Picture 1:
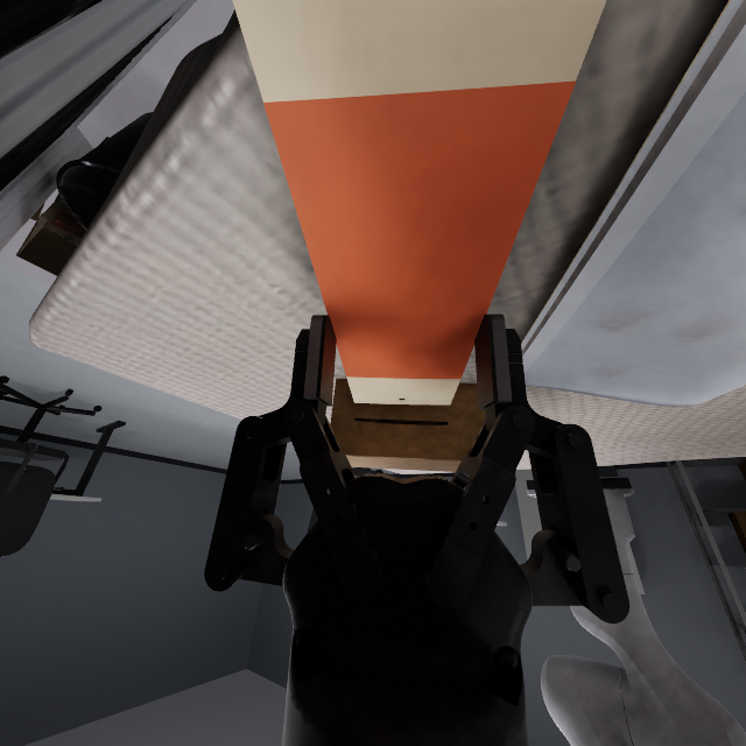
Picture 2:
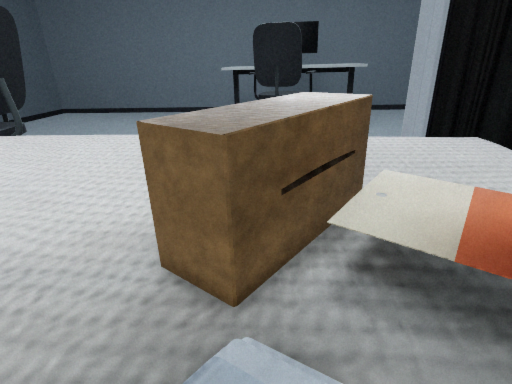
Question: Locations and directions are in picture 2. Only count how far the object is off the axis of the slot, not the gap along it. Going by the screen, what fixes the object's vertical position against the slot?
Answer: Bring it higher

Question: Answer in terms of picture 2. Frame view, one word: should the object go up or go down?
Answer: up

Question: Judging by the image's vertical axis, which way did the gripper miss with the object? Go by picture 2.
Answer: Down

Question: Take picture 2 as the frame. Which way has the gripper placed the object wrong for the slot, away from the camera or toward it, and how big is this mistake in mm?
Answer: Away from the camera, 3 mm.

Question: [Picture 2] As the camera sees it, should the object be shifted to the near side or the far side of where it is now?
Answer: the near side

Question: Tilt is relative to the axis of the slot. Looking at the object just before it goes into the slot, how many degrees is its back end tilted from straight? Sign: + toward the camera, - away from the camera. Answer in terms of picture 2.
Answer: -2°

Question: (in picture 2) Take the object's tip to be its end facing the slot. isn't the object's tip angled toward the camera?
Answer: yes
